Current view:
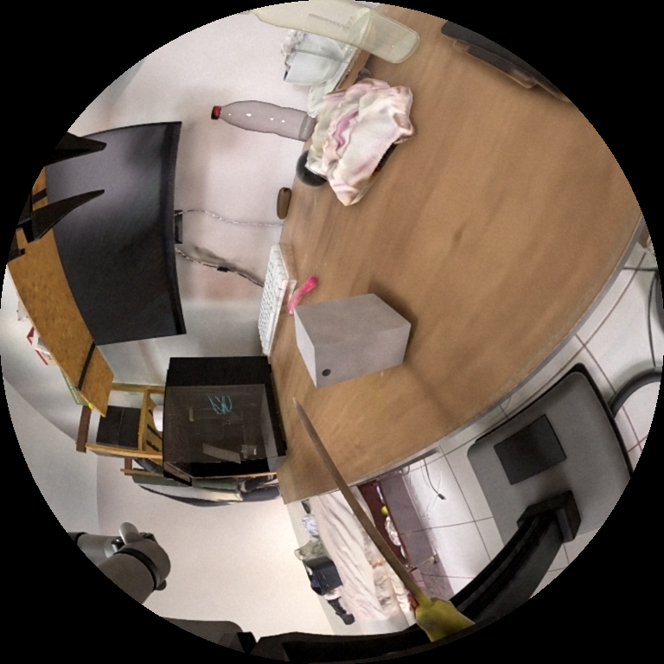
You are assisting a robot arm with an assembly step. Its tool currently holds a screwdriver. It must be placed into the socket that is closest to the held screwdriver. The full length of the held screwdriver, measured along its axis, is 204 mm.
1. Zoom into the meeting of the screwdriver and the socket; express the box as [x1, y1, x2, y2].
[220, 330, 350, 460]
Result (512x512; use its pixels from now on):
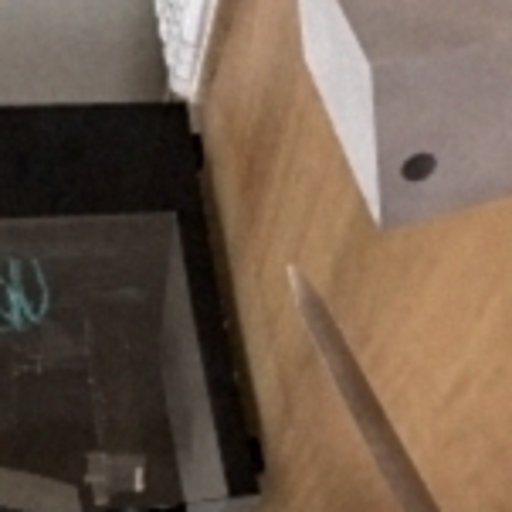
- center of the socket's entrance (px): (419, 167)
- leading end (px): (292, 266)
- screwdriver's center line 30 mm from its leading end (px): (383, 441)
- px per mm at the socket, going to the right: 7.1
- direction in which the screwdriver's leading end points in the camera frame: [-0.47, -0.55, 0.69]
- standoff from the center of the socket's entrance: 2.2 mm
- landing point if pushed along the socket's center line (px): (288, 255)
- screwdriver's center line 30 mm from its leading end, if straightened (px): (355, 442)
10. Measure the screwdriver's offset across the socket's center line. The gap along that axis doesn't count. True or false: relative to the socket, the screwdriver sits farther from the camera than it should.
True
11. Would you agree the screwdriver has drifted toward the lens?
No
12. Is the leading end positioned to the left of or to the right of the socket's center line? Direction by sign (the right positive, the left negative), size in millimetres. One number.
-21.9
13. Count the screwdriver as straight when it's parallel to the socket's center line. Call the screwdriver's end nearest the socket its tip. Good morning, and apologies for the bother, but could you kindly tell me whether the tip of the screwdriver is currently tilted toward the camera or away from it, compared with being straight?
Toward
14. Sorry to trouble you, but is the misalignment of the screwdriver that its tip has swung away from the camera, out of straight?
No
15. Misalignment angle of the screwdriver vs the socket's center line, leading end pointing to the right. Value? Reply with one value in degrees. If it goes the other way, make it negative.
-6
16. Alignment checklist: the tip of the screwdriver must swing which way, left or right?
right
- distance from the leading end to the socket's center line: 23.0 mm
